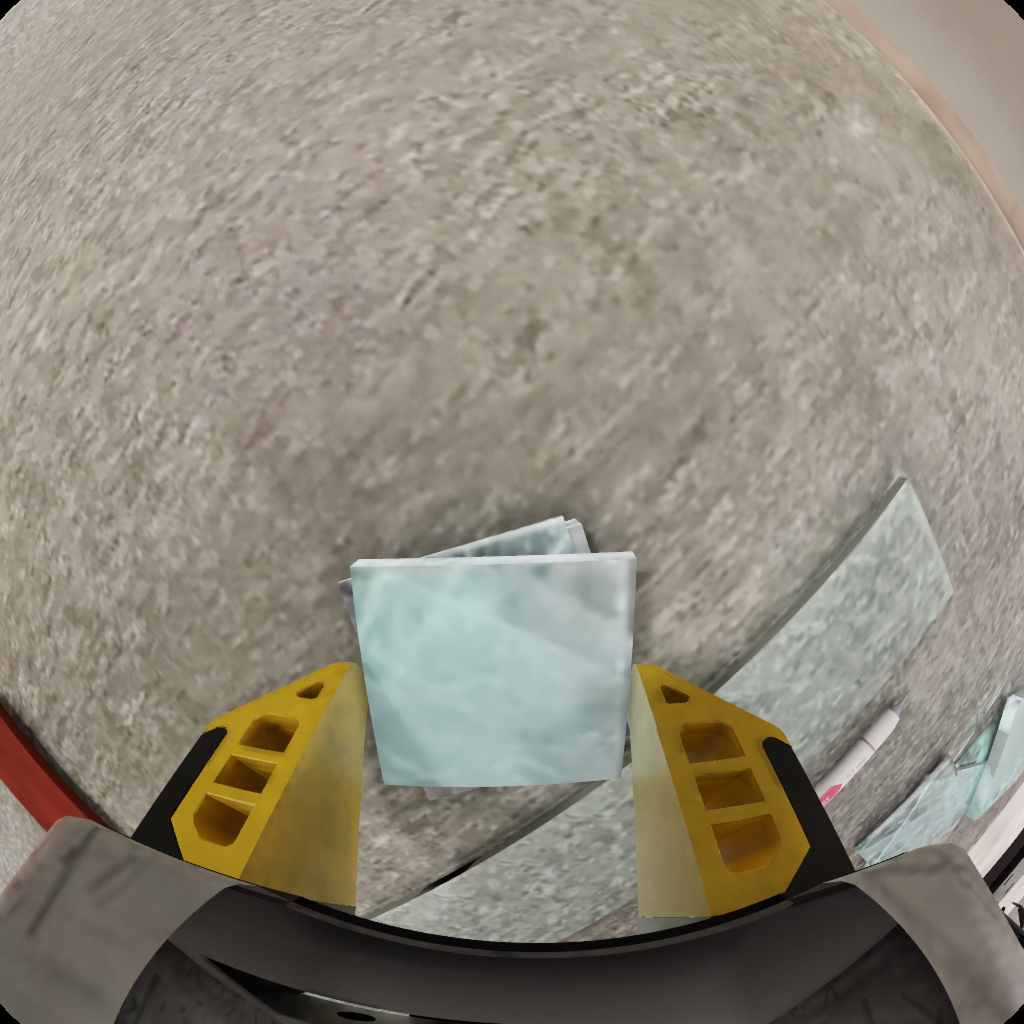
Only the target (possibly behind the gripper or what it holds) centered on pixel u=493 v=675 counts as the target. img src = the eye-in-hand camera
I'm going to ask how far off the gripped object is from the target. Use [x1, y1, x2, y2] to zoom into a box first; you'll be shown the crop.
[180, 300, 800, 920]
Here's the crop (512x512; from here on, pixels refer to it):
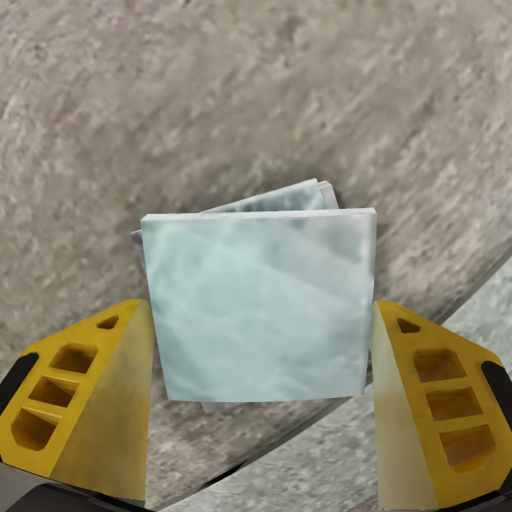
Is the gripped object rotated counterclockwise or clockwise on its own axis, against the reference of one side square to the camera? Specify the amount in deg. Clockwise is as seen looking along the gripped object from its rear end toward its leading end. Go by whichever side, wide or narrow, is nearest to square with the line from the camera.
11 degrees counterclockwise
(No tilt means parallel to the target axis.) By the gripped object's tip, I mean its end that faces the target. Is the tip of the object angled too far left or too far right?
Too far right
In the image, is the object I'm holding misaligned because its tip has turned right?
Yes
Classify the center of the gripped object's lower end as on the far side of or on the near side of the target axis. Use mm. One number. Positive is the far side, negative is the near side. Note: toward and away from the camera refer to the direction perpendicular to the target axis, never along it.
-4
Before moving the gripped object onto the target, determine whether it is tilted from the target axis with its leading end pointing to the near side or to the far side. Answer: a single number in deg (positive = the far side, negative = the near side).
-6
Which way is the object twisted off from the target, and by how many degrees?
Clockwise, 15°
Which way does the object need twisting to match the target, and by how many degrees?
Counterclockwise, 15°
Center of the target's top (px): [258, 309]
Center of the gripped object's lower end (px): [260, 314]
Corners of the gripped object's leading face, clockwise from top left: [143, 211], [373, 208], [361, 391], [172, 388]
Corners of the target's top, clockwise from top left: [128, 233], [323, 174], [374, 367], [205, 413]
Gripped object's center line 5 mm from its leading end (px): [259, 323]
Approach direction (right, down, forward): [-0.05, -0.10, 0.99]
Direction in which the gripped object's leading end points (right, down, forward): [0.05, -0.20, 0.98]
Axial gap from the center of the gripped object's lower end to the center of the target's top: 12 mm
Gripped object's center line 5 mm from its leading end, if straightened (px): [261, 322]
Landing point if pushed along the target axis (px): [259, 299]
